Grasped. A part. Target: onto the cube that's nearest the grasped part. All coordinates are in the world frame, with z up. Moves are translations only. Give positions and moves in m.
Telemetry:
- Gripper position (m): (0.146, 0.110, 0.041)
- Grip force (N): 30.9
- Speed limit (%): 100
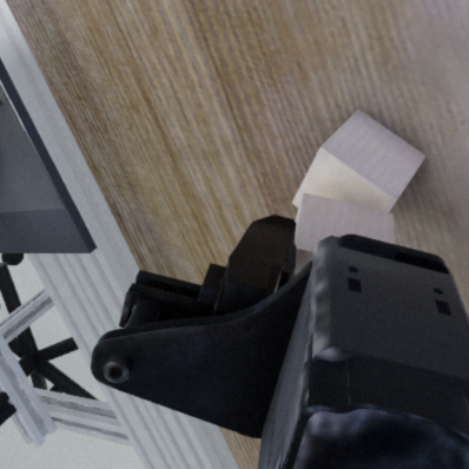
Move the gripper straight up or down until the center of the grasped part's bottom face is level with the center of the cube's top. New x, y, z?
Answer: (0.146, 0.110, 0.026)

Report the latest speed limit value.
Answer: 100%
